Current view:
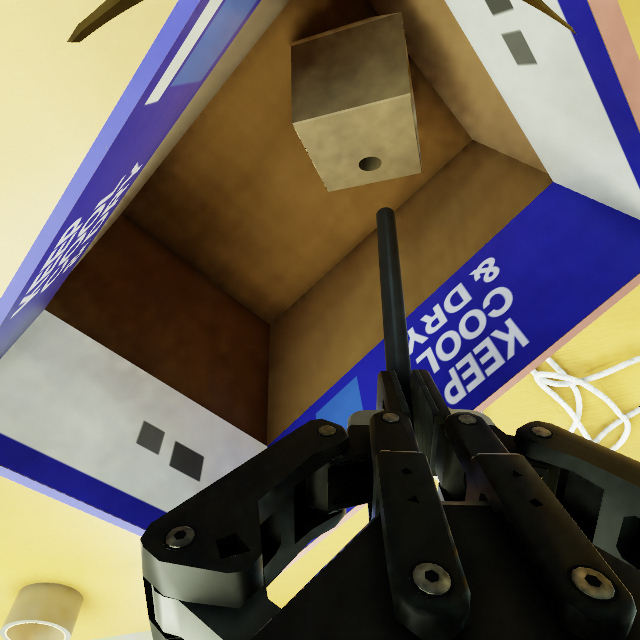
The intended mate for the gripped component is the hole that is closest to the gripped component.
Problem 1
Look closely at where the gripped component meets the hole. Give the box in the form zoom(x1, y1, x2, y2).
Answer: zoom(260, 90, 470, 300)
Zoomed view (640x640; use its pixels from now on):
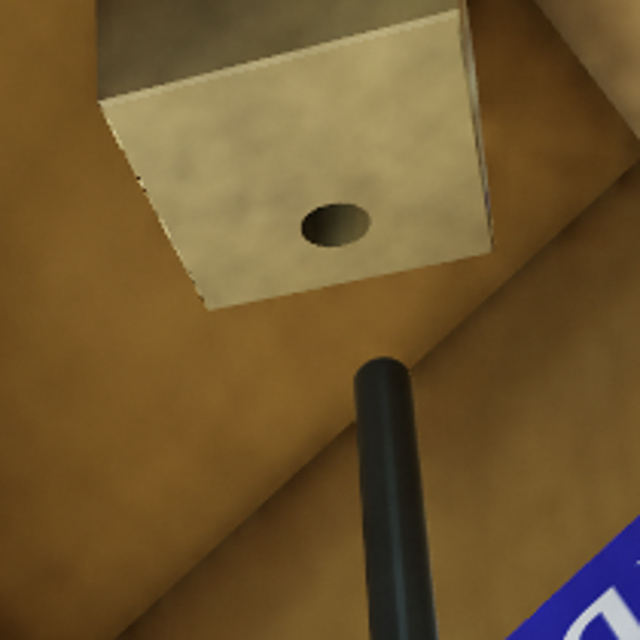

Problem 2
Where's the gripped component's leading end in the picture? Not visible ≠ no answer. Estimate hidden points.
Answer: (381, 371)

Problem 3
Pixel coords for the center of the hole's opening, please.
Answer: (335, 225)

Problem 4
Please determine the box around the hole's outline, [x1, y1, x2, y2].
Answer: [300, 203, 371, 247]

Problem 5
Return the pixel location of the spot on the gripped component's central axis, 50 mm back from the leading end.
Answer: (401, 608)

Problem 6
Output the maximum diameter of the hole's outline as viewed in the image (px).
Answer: 71 px

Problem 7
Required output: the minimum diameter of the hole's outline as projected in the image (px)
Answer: 43 px

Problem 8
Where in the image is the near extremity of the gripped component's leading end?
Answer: (380, 350)

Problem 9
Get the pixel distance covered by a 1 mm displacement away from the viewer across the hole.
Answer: 3.5

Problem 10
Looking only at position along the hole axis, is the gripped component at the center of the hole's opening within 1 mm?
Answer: No

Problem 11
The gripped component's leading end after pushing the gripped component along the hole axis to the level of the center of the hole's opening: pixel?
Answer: (368, 206)

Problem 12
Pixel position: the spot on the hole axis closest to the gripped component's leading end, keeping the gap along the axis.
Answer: (347, 387)

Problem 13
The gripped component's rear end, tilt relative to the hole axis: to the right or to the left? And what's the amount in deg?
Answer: 0°

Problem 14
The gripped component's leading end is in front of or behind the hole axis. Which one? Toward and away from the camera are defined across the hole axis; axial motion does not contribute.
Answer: In front

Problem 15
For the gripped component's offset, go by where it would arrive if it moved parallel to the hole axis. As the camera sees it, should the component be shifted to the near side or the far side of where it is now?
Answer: the far side

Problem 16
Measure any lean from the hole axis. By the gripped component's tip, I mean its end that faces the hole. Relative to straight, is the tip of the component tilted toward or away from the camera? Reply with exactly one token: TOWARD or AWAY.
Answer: AWAY

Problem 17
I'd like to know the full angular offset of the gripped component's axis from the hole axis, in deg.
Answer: 16°
